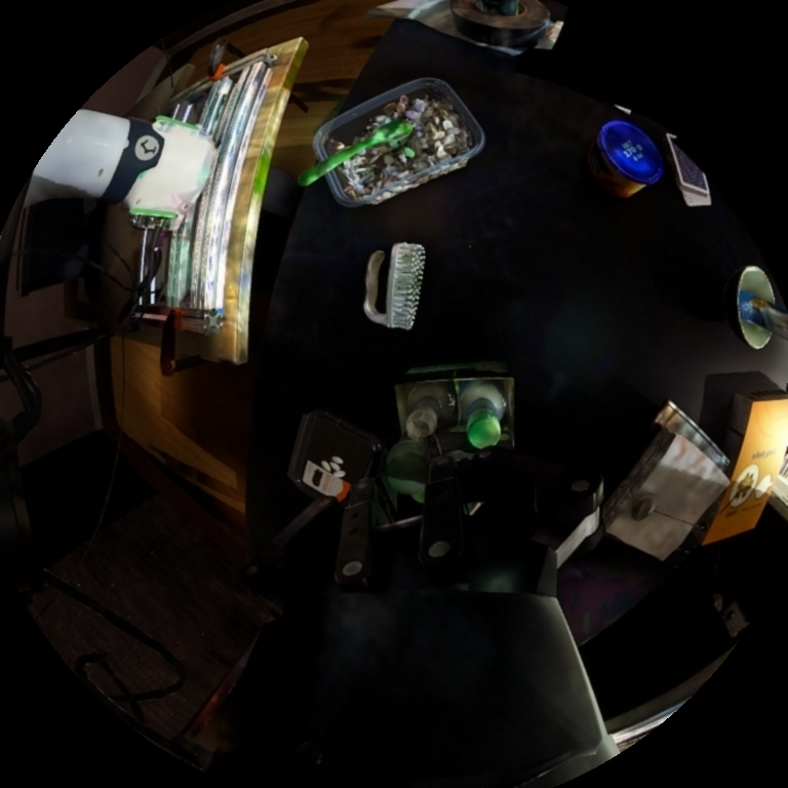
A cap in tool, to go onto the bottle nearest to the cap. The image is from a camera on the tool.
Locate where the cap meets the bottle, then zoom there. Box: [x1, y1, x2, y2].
[340, 370, 480, 510]
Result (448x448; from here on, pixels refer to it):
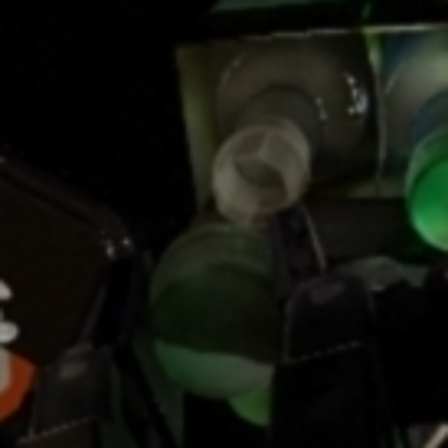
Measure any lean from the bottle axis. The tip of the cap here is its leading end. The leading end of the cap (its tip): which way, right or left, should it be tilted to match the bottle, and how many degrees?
Right, 9.6°
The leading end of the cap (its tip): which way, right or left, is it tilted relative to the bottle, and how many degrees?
Left, 9.6°
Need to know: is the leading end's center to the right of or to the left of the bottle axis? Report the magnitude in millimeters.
right, 2.2 mm
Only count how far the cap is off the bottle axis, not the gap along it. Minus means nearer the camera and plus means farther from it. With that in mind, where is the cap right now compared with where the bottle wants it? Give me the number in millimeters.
-8.0 mm
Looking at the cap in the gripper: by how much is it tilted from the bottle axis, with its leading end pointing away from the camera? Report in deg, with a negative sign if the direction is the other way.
+10.0
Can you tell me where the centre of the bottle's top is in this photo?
[252, 191]
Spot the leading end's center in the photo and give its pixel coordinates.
[221, 286]
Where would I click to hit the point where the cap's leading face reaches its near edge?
[246, 226]
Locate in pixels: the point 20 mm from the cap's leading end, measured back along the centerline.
[222, 336]
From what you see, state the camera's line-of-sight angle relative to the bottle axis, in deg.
26.0 degrees
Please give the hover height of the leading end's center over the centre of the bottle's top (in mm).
57.6 mm
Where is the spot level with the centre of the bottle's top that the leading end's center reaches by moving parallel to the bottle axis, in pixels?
[273, 167]
